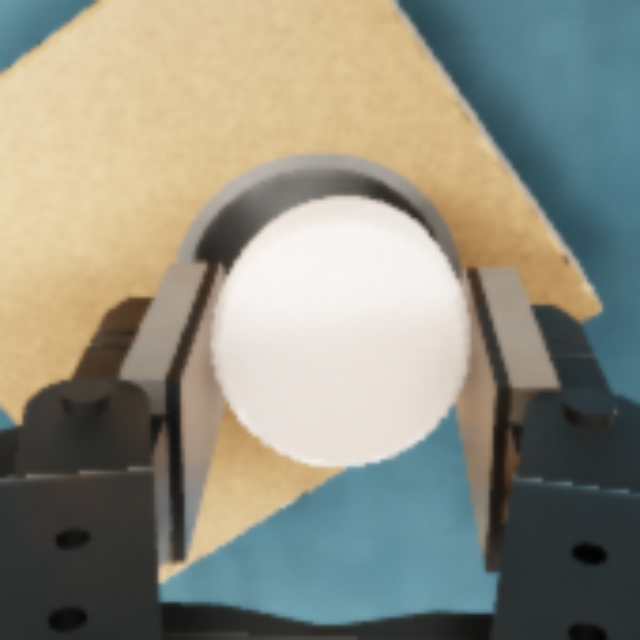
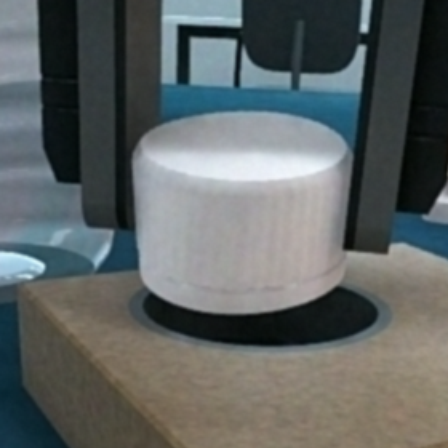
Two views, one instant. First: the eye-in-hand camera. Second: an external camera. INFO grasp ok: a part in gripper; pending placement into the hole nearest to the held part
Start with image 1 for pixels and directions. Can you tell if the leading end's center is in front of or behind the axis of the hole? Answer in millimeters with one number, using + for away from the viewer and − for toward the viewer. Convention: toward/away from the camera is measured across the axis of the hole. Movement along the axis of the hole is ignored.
0.3
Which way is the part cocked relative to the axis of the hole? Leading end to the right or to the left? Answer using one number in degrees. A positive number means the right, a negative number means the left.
1
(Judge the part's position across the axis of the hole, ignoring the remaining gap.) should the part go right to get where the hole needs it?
no
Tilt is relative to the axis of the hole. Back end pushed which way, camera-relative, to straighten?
Away from the camera.
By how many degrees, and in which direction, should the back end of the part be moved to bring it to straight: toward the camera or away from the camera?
11°, away from the camera
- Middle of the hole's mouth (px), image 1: (316, 290)
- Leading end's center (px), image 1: (339, 309)
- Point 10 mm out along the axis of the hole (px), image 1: (316, 319)
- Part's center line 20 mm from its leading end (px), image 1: (339, 343)
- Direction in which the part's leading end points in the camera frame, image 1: [0.03, -0.11, 0.99]
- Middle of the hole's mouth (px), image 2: (260, 305)
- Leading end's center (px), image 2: (242, 267)
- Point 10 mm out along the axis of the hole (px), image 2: (263, 244)
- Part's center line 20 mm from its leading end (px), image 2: (245, 144)
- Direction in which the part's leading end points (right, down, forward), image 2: [-0.03, 0.83, 0.55]
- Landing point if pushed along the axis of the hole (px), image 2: (240, 303)
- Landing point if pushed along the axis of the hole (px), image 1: (339, 293)
